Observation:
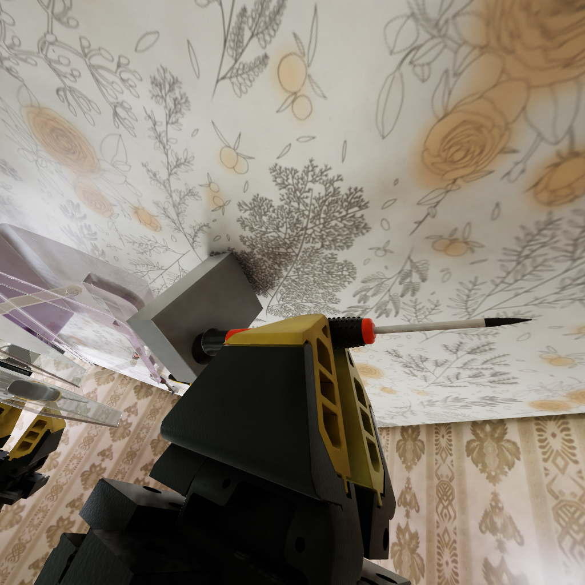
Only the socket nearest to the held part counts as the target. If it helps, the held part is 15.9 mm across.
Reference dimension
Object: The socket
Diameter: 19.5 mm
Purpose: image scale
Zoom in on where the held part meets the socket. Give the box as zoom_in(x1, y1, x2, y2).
zoom_in(140, 290, 240, 390)
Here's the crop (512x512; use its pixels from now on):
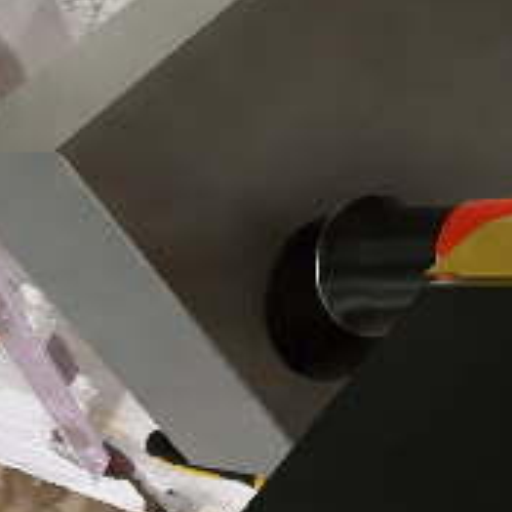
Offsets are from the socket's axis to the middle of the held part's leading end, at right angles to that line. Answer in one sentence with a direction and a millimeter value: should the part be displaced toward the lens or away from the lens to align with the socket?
It should be displaced 3 mm away from the lens.
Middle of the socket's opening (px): (335,296)
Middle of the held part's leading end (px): (364,265)
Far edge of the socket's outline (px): (400,298)
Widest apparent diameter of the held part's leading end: 141 px
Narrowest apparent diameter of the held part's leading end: 107 px
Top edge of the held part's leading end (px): (368,195)
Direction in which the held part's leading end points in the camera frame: [-0.85, 0.14, 0.50]
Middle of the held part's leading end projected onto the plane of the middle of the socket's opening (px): (317,263)
